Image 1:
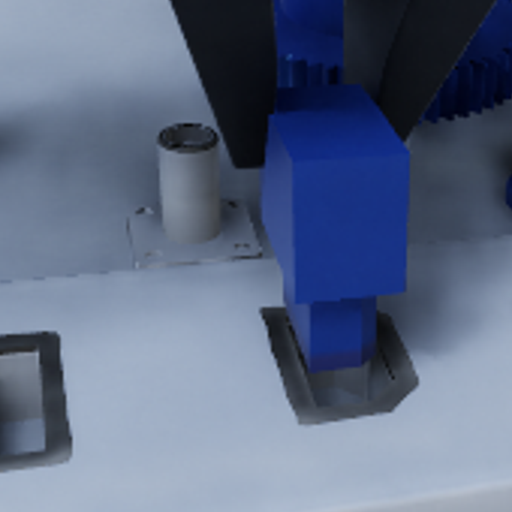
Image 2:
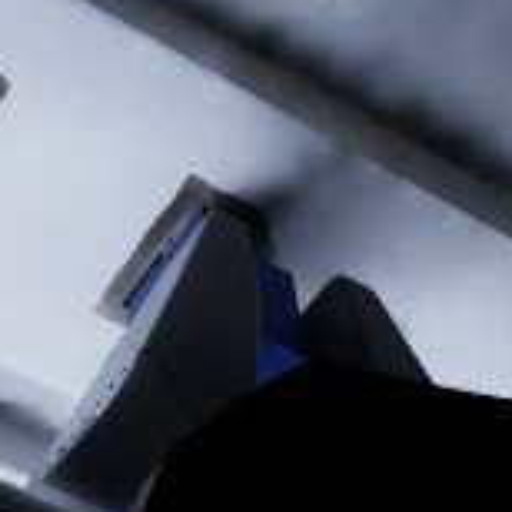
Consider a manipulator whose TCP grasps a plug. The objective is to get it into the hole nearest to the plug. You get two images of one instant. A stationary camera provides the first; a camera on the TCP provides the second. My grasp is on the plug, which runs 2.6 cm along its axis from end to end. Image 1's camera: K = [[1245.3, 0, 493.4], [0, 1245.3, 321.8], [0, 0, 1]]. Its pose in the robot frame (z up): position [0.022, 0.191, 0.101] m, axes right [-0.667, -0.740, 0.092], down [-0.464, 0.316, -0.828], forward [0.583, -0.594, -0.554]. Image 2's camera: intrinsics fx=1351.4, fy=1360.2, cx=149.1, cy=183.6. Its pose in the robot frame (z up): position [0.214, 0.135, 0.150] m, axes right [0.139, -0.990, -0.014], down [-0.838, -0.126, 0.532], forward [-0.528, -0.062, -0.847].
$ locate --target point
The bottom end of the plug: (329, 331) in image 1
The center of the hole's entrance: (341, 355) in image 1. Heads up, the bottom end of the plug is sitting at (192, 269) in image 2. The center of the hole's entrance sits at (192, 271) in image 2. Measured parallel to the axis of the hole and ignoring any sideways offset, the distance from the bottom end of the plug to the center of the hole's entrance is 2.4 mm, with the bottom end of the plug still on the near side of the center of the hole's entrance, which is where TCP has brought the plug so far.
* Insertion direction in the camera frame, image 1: [-0.09, 0.83, 0.55]
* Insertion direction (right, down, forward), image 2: [0.01, -0.53, 0.85]
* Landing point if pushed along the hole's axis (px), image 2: (192, 257)
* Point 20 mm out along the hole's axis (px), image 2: (195, 377)
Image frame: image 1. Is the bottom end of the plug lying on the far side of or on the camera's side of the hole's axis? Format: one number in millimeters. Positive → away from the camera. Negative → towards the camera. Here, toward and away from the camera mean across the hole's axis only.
+1
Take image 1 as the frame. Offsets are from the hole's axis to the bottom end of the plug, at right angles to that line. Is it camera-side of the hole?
No.
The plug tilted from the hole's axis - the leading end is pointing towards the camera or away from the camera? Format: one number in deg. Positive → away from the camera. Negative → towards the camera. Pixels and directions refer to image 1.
-4
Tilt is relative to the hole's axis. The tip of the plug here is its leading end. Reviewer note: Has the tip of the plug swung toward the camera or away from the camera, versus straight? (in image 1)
The tip has swung 4° toward the camera.
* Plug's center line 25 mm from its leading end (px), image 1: (329, 132)
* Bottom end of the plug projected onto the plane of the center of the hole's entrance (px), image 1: (329, 348)
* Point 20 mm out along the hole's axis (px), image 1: (345, 206)
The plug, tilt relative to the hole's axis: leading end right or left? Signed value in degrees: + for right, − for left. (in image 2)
-2
